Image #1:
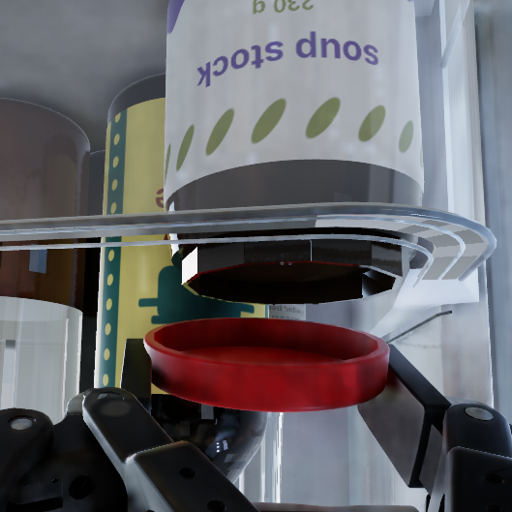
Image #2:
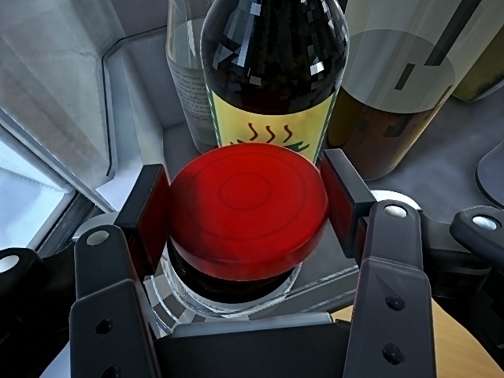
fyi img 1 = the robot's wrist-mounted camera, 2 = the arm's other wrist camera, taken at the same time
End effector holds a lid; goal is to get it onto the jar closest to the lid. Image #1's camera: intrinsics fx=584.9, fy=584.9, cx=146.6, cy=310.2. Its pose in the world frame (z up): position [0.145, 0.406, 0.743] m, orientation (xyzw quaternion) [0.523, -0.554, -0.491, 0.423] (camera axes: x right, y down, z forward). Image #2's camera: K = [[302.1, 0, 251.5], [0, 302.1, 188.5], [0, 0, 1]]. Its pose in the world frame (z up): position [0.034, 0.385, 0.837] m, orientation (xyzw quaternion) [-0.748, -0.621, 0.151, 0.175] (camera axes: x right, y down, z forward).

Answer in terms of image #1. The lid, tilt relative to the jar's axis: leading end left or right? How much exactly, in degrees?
right, 1.5°
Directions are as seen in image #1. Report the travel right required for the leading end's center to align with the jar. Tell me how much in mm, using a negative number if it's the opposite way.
6.9
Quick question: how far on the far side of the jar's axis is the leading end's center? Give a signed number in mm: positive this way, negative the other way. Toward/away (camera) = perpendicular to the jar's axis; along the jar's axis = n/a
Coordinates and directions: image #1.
0.3
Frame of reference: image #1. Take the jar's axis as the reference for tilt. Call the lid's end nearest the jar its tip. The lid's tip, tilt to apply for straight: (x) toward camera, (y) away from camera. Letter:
y
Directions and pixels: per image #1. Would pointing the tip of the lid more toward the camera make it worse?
Yes
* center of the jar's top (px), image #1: [288, 287]
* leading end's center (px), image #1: [262, 336]
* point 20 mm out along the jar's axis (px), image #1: [288, 361]
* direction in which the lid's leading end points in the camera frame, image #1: [0.00, -0.99, -0.16]
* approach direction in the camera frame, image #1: [0.05, -0.99, 0.16]
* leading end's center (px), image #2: [247, 209]
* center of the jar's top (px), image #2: [233, 225]
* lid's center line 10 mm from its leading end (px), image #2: [245, 192]
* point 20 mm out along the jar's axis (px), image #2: [230, 208]
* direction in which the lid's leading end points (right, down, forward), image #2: [0.08, 0.70, 0.71]
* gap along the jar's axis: 13.5 mm
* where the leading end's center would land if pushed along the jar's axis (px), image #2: [248, 221]
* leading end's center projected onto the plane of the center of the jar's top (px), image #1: [262, 288]
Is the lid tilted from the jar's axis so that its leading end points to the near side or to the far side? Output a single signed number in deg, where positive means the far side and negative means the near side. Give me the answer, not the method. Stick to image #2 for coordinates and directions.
-18.4
